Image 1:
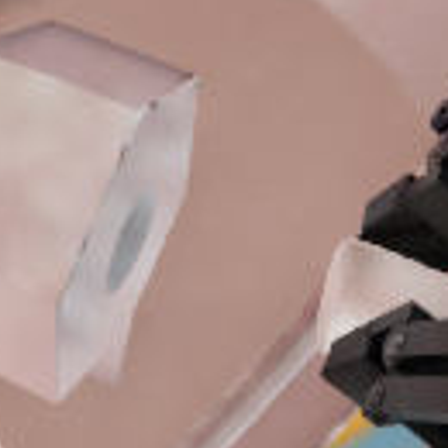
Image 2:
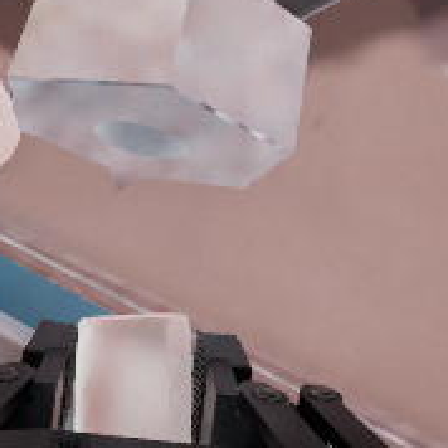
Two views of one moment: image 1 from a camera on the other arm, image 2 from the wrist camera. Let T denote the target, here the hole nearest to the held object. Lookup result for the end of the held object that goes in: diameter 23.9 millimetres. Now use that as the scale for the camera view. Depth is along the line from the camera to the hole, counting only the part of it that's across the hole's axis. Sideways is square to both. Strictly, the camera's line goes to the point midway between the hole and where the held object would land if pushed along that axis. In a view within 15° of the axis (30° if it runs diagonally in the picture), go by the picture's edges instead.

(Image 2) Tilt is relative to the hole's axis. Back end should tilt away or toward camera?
toward
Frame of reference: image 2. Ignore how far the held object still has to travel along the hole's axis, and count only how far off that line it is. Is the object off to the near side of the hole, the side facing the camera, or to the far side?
near
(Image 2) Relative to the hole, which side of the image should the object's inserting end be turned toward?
Right
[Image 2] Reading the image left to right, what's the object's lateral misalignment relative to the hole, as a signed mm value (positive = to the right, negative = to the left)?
+7 mm
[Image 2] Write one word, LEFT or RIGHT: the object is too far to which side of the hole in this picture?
RIGHT
